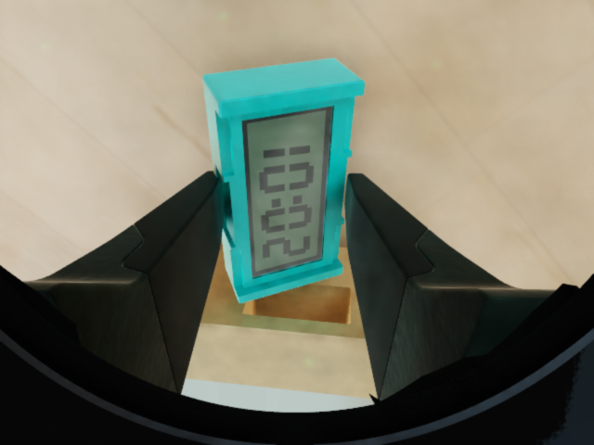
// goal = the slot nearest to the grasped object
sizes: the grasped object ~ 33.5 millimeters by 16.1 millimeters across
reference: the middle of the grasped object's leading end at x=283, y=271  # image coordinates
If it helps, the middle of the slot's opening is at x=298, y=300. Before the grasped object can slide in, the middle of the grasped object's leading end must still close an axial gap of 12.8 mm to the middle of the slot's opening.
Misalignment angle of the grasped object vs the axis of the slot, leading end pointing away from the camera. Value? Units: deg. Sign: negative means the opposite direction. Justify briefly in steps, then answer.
Leading end at x=283, y=271
50 mm back along its center line: x=283, y=126
If it were straight, that would be at x=283, y=117
The difference has a component of 7.8 px towards the camera
At about 1.51 px/mm, that's 7.8 / 1.51 = 5.2 mm
Its tail end leans asin(5.2 / 50) = 6° that way, so its leading end points away from the camera
=> 6
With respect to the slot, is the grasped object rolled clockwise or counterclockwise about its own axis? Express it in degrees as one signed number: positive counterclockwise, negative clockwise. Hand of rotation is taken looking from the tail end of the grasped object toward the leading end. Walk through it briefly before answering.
Across its leading end, its midline runs from x=231, y=285 to x=331, y=257
Matched to the slot, that would run from x=230, y=266 to x=336, y=276
So it's rolled about 28° counterclockwise
=> 28
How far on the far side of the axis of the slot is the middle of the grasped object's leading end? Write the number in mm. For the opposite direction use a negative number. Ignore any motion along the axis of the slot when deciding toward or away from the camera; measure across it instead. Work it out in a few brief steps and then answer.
Leading end at x=283, y=271, slot at x=298, y=300
Gap along the axis ≈ 12.8 mm
Pushed straight in, it lands at x=283, y=301
Its miss has a component of 0.8 px towards the camera
Scale that way ≈ 2.13 px/mm
Offset = 0.8 / 2.13 = 0.4 mm
=> -0.4
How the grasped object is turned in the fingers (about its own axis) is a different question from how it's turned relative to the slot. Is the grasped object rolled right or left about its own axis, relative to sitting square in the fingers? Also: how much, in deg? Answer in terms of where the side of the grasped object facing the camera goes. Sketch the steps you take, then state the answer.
Across its leading end, its midline runs from x=231, y=285 to x=331, y=257
Square in the fingers, that would run from x=229, y=270 to x=336, y=272
So it's rolled about 22° right
=> Right, 22 degrees
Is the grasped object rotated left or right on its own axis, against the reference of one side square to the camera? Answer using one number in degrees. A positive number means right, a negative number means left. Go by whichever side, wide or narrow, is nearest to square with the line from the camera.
20
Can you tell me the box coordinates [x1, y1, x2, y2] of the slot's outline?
[242, 279, 351, 324]
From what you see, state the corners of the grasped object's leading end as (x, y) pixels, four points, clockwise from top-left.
x=224, y=267, x=321, y=242, x=342, y=274, x=238, y=304
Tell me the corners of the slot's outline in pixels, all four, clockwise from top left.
x=252, y=279, x=351, y=287, x=350, y=324, x=242, y=313
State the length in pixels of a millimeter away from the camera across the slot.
2.1
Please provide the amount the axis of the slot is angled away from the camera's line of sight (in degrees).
46 degrees
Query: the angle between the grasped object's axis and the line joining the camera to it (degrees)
44 degrees
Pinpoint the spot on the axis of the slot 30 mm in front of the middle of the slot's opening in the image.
x=300, y=225
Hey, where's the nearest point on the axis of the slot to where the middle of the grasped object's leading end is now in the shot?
x=299, y=270
